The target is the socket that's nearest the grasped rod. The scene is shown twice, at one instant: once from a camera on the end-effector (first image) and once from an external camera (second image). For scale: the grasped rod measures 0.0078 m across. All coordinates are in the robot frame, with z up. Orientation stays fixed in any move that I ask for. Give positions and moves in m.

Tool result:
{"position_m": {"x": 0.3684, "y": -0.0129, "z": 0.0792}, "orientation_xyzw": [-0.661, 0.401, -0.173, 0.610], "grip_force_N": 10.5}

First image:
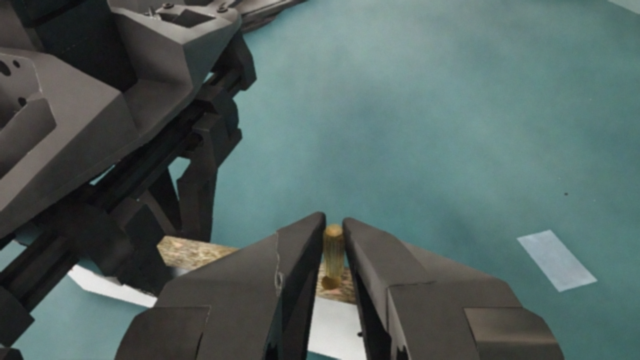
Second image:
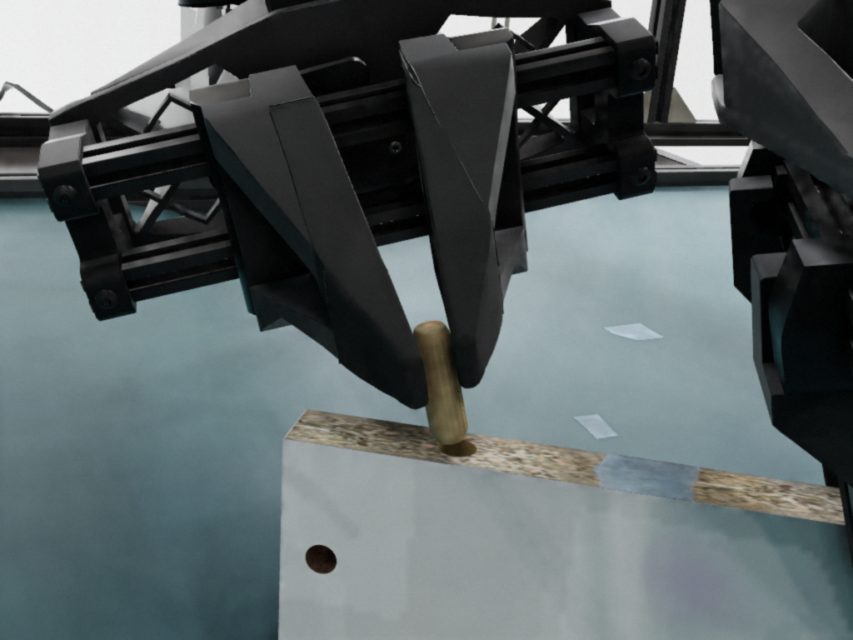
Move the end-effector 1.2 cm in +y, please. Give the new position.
{"x": 0.3684, "y": -0.0009, "z": 0.0792}

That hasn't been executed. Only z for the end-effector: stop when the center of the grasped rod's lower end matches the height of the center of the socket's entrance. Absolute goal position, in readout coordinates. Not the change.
{"x": 0.3684, "y": -0.0129, "z": 0.0760}
